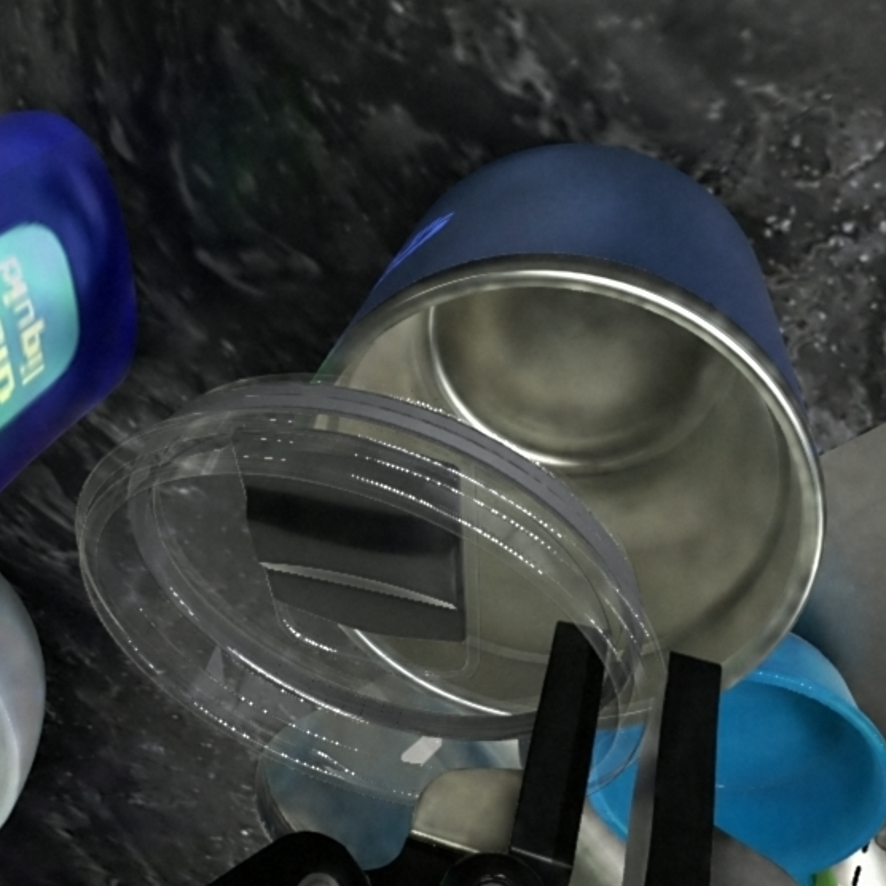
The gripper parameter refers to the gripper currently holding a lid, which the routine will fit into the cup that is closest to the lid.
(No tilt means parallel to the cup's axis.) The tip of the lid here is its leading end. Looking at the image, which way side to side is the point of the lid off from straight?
Right
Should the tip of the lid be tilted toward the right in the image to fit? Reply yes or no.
no
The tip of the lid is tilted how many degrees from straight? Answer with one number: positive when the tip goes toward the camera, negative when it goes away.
+20°
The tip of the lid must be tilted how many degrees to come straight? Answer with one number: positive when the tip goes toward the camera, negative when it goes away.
-20°
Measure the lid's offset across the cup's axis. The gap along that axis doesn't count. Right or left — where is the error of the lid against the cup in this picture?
Left
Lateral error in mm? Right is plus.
-23 mm
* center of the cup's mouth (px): [537, 523]
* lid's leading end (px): [379, 561]
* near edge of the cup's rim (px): [610, 295]
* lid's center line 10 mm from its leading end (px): [359, 613]
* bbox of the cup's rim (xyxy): [299, 288, 806, 722]
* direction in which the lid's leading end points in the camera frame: [0.33, -0.67, 0.67]
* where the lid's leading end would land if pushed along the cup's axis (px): [402, 504]
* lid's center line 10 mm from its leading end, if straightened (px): [365, 597]
